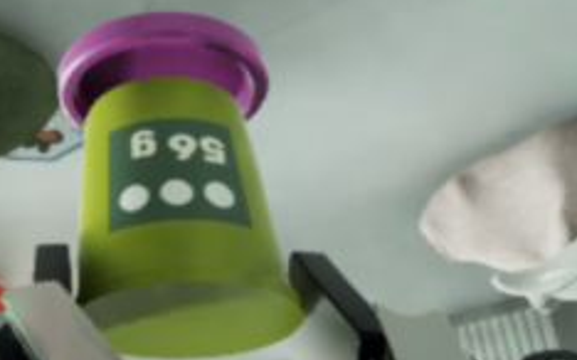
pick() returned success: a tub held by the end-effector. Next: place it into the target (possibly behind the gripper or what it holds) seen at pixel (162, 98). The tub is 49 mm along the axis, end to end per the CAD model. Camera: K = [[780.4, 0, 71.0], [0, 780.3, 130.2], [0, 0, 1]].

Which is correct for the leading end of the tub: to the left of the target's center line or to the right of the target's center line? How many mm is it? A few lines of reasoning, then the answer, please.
Leading end at (163, 121), target at (162, 98)
Gap along the axis ≈ 6.2 mm
Pushed straight in, it lands at (162, 99)
Its miss has a component of 0.4 px to the left
Scale that way ≈ 4.2 px/mm
Offset = 0.4 / 4.2 = 0.1 mm
Answer: 0.1 mm left

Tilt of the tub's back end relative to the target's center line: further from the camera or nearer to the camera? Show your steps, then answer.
If it were straight, the tub would be seen about 59° from end-on
It's seen about 57° from end-on
Its back end leans 59 - 57 = 2° nearer to the camera, so its leading end points further from the camera
Answer: nearer

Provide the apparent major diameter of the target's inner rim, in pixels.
178

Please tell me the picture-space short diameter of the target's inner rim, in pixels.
96

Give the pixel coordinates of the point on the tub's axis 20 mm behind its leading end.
(167, 196)

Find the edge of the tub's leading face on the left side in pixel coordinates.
(84, 125)

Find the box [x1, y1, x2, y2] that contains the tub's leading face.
[85, 73, 242, 160]

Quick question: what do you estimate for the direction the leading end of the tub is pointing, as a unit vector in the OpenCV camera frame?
[0.01, -0.84, 0.54]

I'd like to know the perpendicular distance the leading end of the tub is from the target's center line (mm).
0.3
